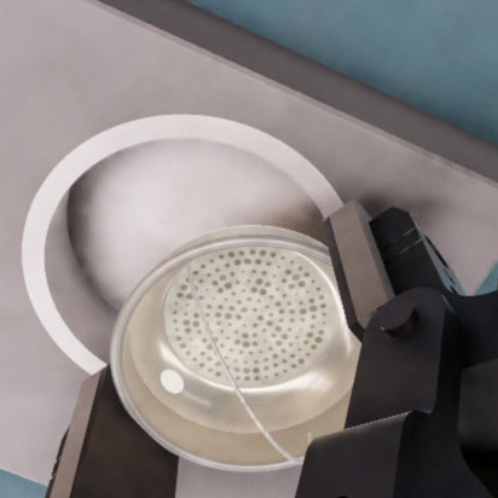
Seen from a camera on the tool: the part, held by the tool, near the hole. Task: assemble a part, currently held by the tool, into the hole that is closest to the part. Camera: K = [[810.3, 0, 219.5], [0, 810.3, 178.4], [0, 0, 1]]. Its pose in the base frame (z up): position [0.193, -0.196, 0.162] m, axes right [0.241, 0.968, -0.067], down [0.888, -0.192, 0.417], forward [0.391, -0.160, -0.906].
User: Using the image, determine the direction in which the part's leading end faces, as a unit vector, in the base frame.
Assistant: [0.01, -0.07, -1.00]
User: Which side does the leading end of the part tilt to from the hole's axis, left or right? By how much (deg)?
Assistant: 4 degrees left
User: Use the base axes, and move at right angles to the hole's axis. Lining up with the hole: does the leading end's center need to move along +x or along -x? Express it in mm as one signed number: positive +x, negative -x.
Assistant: -11.1
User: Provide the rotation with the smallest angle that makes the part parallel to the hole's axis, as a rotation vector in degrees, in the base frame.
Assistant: [4, 0, 0]
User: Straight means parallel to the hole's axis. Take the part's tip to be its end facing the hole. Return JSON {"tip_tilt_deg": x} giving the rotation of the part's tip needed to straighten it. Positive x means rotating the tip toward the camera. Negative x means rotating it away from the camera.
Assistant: {"tip_tilt_deg": 2}
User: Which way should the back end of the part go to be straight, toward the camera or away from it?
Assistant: Away from the camera, by 2°.
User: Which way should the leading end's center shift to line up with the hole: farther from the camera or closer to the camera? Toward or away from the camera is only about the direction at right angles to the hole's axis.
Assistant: Closer
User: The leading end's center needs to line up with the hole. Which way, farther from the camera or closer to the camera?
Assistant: Closer
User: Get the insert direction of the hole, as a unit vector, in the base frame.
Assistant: [0.00, 0.00, -1.00]
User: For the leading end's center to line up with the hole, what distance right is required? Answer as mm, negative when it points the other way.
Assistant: -12.9
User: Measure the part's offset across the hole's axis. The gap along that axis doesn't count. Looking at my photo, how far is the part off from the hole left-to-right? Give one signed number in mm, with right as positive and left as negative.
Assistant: +12.9 mm
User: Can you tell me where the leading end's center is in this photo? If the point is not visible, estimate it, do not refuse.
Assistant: [250, 316]
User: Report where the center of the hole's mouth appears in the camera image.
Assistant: [189, 274]
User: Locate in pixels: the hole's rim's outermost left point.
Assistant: [44, 255]
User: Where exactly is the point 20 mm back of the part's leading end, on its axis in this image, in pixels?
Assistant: [254, 380]
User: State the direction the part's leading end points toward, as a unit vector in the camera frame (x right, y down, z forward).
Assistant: [0.00, -0.40, 0.92]
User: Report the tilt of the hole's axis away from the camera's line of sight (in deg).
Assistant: 32
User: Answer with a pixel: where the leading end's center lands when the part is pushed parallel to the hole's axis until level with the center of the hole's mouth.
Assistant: [250, 312]
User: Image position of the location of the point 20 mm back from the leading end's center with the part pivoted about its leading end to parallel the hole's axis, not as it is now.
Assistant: [246, 382]
